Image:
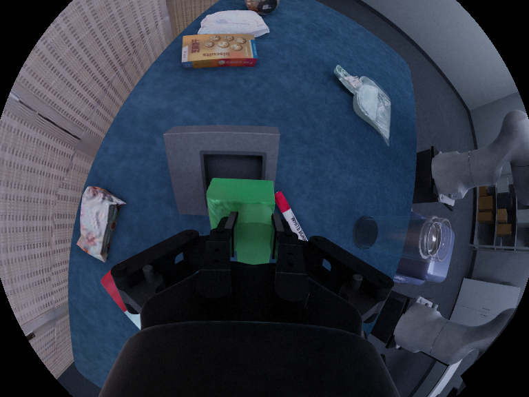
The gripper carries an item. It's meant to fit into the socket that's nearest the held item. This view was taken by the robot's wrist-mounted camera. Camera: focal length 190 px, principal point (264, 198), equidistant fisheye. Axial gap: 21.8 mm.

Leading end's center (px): (242, 205)
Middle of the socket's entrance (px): (233, 182)
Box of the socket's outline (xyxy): [203, 154, 263, 207]
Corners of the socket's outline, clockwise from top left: (203, 154), (263, 155), (259, 207), (208, 205)
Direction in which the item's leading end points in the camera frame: [-0.01, -0.58, 0.81]
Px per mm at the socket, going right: 0.9
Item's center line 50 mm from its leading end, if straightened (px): (238, 240)
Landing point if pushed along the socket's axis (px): (243, 193)
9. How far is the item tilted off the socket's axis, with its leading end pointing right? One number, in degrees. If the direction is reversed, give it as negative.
1
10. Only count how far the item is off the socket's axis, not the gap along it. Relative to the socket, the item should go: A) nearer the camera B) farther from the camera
A
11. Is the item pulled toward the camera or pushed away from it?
pushed
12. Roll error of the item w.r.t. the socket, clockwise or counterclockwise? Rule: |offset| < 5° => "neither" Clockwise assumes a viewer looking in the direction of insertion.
neither
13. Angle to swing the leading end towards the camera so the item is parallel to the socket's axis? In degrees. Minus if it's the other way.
0
